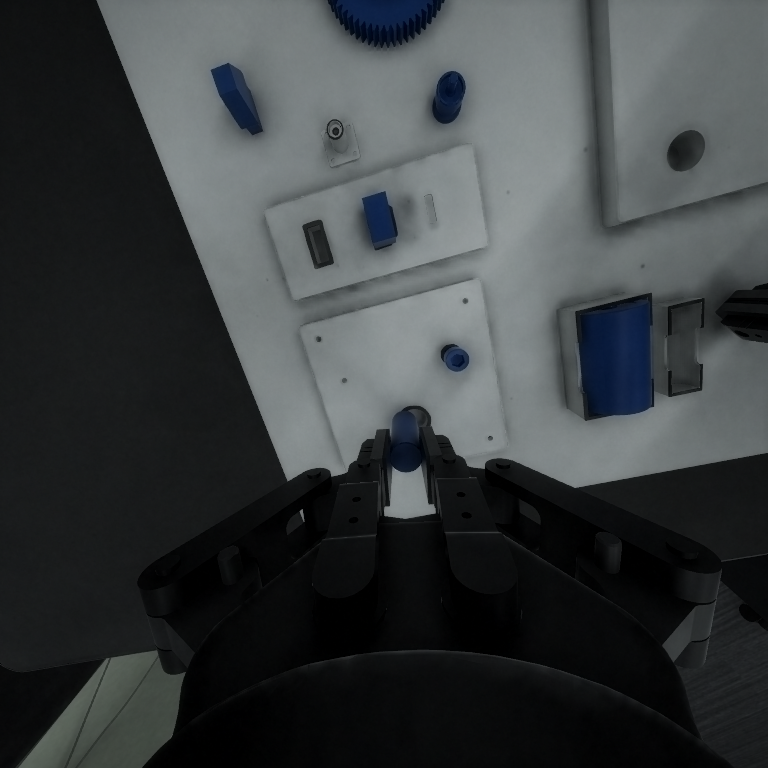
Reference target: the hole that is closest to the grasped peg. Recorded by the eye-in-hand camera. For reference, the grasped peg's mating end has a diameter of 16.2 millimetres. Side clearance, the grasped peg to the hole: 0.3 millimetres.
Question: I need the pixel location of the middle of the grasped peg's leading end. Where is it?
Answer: x=404, y=422
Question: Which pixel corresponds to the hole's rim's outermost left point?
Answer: x=401, y=422
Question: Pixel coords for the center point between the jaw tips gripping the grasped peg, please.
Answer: x=405, y=450
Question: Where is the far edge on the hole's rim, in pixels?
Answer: x=415, y=433
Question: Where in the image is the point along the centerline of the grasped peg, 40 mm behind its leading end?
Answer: x=405, y=448
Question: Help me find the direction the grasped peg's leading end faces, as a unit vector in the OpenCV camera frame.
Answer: [0.05, -0.21, 0.98]
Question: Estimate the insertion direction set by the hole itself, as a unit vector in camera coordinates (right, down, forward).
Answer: [0.05, -0.28, 0.96]
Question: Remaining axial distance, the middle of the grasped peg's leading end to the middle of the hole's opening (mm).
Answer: 2.7 mm
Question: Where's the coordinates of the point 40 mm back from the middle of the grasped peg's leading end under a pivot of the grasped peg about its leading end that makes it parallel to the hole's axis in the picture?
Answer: x=405, y=453
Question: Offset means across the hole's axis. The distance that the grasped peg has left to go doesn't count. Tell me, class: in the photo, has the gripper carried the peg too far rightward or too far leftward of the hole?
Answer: It has carried it too far leftward.
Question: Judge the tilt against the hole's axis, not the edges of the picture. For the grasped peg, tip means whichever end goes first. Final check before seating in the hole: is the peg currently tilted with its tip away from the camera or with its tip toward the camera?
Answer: It is tilted with its tip 4° away from the camera.
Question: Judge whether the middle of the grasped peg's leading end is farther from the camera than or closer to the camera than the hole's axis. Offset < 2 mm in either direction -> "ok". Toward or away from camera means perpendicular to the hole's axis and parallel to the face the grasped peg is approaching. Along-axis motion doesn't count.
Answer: ok
